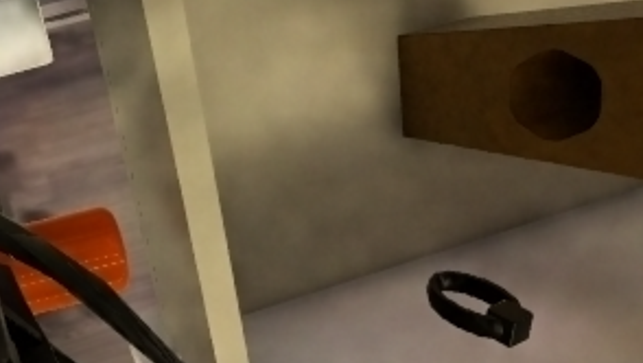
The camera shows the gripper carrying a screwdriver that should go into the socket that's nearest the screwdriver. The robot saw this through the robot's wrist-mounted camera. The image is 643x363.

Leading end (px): [120, 247]
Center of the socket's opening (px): [551, 96]
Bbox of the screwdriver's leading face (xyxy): [110, 208, 131, 286]
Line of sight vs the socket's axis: 42°
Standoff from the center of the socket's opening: 164.2 mm
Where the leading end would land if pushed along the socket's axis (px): [553, 125]

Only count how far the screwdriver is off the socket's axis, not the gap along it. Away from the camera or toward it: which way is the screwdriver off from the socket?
away

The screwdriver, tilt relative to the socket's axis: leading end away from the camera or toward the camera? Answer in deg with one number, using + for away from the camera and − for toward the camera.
-1

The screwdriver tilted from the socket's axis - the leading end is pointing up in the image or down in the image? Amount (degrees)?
2° down
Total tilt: 2°
